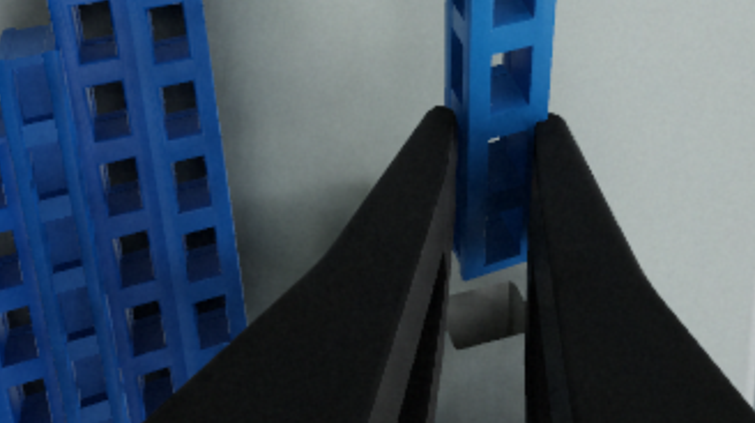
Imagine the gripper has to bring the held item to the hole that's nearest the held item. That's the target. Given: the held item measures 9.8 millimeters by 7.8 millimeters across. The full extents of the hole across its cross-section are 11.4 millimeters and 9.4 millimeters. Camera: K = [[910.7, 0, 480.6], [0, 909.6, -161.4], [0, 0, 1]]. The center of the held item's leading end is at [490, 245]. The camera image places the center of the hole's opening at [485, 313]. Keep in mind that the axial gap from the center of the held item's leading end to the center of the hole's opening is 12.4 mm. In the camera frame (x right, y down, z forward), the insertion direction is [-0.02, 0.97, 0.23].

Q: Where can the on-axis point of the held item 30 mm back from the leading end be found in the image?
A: [497, 52]

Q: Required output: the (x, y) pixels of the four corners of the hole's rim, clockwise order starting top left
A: [433, 299], [512, 280], [540, 328], [455, 351]

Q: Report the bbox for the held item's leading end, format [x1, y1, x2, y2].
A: [442, 210, 539, 283]

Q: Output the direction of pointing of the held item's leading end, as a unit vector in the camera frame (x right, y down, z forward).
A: [-0.02, 0.90, 0.44]

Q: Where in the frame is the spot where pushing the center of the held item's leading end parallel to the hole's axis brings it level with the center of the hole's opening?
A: [487, 331]

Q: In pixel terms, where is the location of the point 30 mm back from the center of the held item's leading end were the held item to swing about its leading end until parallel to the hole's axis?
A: [496, 20]

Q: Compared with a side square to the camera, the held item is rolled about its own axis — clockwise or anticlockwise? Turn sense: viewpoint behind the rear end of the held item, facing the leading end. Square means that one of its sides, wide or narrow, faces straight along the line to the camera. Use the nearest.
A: anticlockwise

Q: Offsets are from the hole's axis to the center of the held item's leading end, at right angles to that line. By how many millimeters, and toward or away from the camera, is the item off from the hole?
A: 3 mm toward the camera.

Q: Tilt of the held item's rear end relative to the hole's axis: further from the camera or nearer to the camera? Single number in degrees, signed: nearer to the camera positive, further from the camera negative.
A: 13

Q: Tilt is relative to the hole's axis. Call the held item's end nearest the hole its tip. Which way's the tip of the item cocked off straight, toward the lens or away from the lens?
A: Away

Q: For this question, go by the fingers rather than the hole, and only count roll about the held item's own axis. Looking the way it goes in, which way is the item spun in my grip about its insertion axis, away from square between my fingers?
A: Counterclockwise

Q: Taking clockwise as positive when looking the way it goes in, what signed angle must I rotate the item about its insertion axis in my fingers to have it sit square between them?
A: 25°

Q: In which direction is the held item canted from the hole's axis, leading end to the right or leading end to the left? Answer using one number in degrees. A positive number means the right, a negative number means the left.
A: 0

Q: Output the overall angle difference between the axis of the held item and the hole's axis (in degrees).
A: 13°
